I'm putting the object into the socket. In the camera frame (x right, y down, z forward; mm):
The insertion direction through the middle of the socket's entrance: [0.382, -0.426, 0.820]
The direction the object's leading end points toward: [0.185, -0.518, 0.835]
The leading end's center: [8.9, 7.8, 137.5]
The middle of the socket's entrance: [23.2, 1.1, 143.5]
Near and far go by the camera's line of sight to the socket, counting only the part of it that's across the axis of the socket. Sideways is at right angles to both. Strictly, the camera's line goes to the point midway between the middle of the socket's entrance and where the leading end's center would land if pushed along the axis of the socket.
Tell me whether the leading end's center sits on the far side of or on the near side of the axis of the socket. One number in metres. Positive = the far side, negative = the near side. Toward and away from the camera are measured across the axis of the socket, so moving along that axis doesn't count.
0.0071
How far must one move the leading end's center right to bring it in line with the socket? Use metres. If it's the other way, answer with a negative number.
0.0077
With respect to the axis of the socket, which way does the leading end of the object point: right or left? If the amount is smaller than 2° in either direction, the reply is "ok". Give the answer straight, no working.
Left
